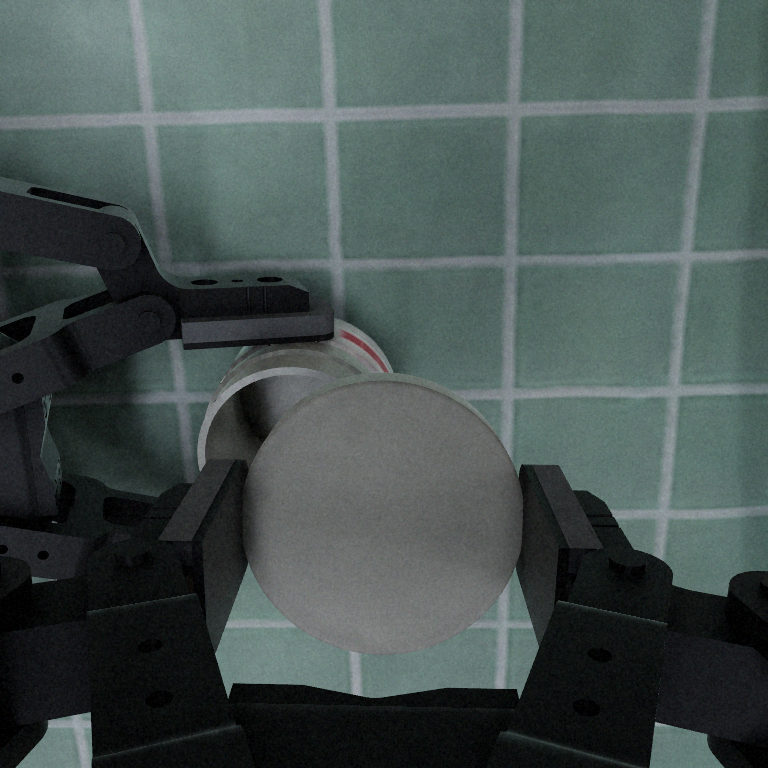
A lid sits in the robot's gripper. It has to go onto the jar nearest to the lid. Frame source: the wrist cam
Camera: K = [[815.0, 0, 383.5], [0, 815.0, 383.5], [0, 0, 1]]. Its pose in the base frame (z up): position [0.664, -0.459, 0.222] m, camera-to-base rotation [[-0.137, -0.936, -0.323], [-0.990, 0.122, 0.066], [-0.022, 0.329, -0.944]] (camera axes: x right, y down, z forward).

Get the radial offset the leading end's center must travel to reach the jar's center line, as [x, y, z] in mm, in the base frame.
[-1.1, 22.0, 0.0]
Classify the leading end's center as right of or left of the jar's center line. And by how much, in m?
0.0206 m right
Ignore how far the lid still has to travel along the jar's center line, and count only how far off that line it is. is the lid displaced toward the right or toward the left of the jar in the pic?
toward the right
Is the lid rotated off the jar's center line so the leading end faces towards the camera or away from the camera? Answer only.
away
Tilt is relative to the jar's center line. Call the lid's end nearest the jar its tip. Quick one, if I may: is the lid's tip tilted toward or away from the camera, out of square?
Away
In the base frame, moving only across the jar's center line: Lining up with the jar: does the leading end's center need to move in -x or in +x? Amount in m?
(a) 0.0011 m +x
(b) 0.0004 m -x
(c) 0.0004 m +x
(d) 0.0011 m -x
d
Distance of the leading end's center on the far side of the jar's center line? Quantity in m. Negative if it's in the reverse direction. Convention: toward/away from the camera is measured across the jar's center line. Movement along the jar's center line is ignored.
-0.0079
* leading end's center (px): [383, 504]
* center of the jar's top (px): [294, 459]
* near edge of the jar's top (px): [308, 367]
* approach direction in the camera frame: [0.02, -0.33, 0.94]
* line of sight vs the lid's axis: 17 deg
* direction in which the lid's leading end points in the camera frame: [0.01, -0.15, 0.99]
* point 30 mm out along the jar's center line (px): [275, 521]
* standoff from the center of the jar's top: 0.0300 m
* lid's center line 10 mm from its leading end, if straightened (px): [381, 529]
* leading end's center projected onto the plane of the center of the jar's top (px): [386, 444]
